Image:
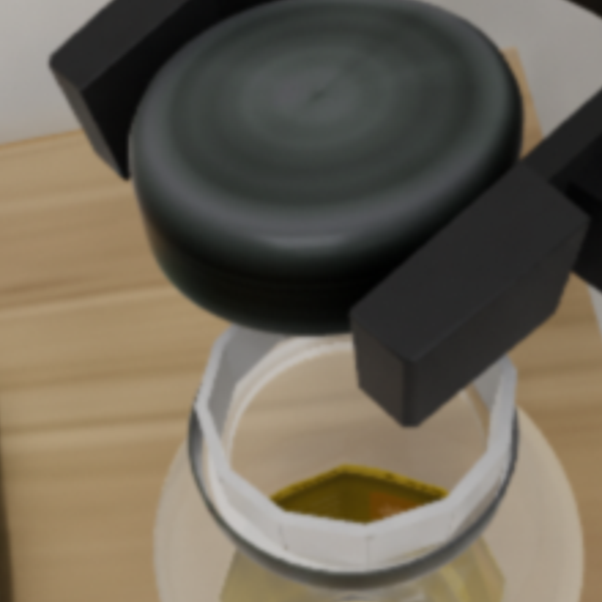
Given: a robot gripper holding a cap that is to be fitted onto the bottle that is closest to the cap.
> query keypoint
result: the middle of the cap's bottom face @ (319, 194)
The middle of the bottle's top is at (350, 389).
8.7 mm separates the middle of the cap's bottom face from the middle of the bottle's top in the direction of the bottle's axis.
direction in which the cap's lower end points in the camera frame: [0.16, 0.46, 0.87]
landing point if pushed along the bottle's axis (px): (322, 247)
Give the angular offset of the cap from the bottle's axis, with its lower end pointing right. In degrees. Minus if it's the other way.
-2
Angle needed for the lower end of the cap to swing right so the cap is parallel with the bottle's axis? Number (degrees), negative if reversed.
2
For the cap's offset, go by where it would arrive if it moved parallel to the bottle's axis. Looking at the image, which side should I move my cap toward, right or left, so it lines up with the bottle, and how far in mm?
Right, 2.2 mm
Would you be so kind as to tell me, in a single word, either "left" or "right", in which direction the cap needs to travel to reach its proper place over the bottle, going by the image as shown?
right
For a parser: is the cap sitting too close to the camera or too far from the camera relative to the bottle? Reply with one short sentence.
It is too far from the camera.
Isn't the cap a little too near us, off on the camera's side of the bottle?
No
